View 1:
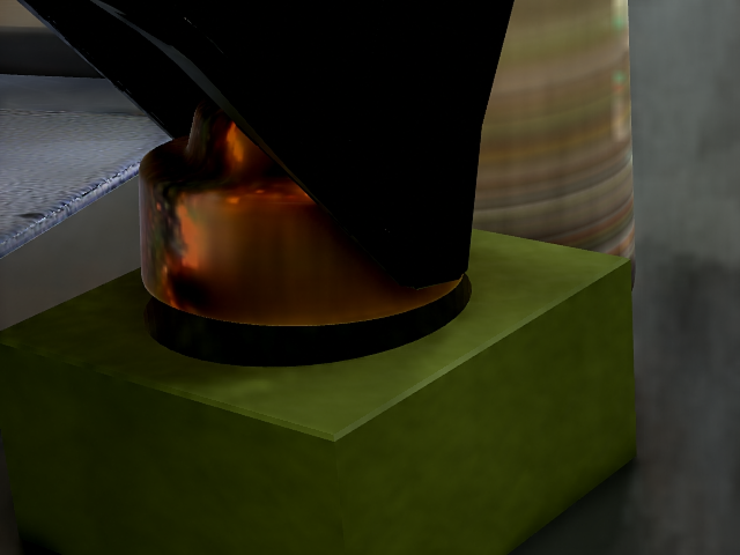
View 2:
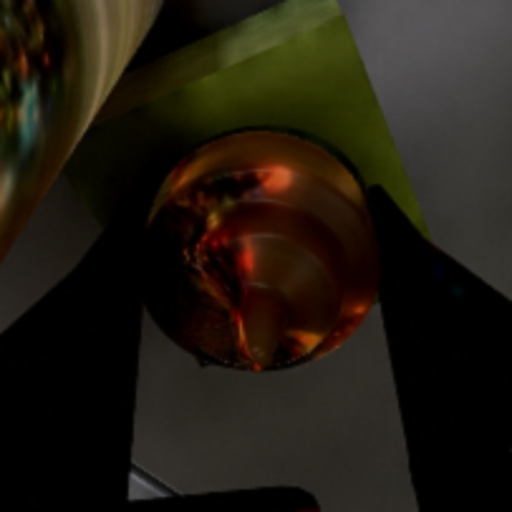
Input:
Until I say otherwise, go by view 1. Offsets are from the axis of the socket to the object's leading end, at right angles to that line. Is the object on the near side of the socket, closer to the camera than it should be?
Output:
No
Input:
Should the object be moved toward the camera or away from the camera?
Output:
toward the camera
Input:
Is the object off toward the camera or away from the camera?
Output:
away from the camera
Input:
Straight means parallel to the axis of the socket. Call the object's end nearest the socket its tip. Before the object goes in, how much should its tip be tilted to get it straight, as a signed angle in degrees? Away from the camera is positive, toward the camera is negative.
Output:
+2°
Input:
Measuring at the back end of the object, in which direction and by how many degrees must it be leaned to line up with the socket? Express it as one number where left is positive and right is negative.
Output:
+4°
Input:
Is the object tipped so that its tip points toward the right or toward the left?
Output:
Its tip points toward the left.
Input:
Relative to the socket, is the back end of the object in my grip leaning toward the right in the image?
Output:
Yes
